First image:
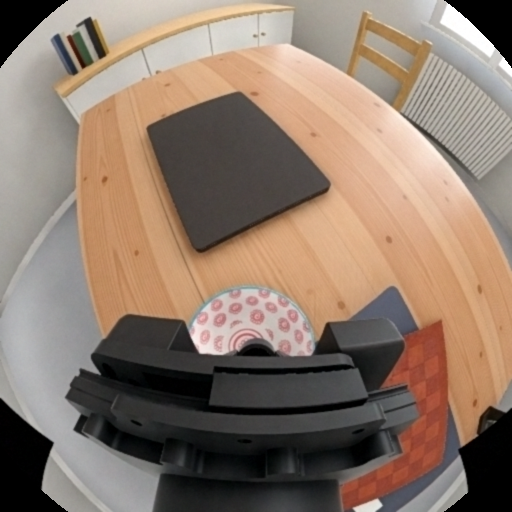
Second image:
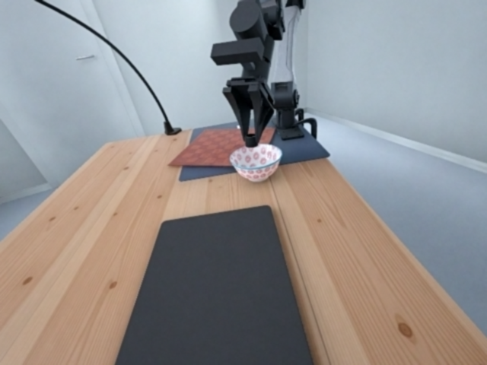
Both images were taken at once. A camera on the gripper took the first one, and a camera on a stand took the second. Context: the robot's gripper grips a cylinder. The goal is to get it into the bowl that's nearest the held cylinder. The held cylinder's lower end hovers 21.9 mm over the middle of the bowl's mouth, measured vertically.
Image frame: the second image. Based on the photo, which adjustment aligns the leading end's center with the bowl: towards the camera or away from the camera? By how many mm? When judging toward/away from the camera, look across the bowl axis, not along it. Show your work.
Leading end at [251, 145], bowl at [255, 154]
Gap along the axis ≈ 21.9 mm
Pushed straight in, it lands at [252, 154]
Its miss has a component of 0.7 px away from the camera
Scale that way ≈ 0.2 px/mm
Offset = 0.7 / 0.2 = 3.5 mm
Answer: 3.5 mm towards
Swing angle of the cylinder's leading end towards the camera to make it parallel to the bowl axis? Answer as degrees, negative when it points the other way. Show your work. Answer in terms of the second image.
If it were straight, the cylinder would be seen about 65° from end-on
It's seen about 71° from end-on
Its tail end leans 71 - 65 = 6° away from the camera, so its leading end points towards the camera
Answer: -6
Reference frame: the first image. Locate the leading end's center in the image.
[256, 355]
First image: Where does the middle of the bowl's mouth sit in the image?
[248, 351]
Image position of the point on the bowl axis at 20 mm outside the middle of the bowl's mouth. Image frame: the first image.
[247, 354]
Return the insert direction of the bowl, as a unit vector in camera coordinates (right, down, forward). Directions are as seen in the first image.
[0.01, 0.32, 0.95]
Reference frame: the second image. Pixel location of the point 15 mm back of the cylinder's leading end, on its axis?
[251, 139]
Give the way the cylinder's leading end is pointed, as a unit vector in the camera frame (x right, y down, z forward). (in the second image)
[0.08, 0.88, 0.46]
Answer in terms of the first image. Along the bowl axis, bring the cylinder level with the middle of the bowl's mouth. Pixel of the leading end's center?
[257, 351]
